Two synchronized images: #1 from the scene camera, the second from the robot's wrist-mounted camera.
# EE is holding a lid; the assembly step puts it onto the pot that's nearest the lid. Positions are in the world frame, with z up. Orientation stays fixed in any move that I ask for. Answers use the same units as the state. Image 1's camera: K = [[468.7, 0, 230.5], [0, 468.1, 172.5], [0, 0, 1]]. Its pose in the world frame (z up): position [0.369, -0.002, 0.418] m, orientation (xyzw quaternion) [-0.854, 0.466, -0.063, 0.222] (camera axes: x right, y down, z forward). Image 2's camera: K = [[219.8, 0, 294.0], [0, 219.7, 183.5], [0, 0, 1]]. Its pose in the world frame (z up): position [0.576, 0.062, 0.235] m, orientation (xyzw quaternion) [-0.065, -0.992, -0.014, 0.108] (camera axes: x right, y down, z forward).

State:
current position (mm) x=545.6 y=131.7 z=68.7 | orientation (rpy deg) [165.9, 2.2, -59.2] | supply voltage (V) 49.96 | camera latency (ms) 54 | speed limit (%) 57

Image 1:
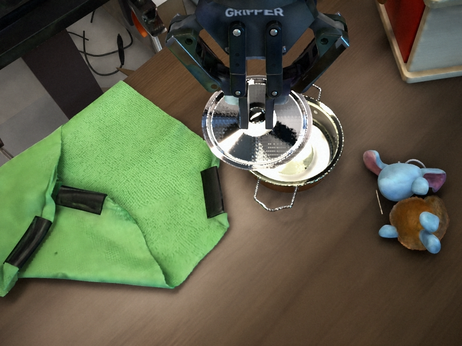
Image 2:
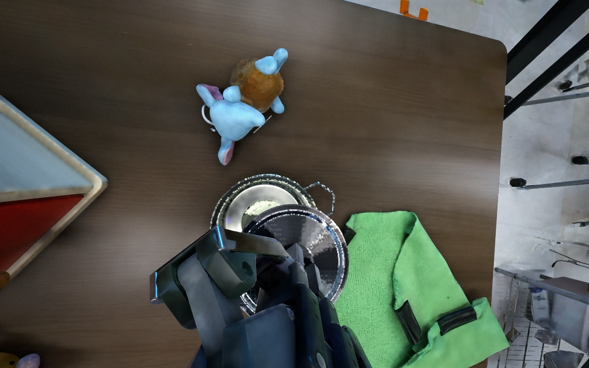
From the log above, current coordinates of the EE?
x=545.6 y=131.7 z=68.7

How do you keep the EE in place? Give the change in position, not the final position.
x=0.0 y=0.0 z=0.0
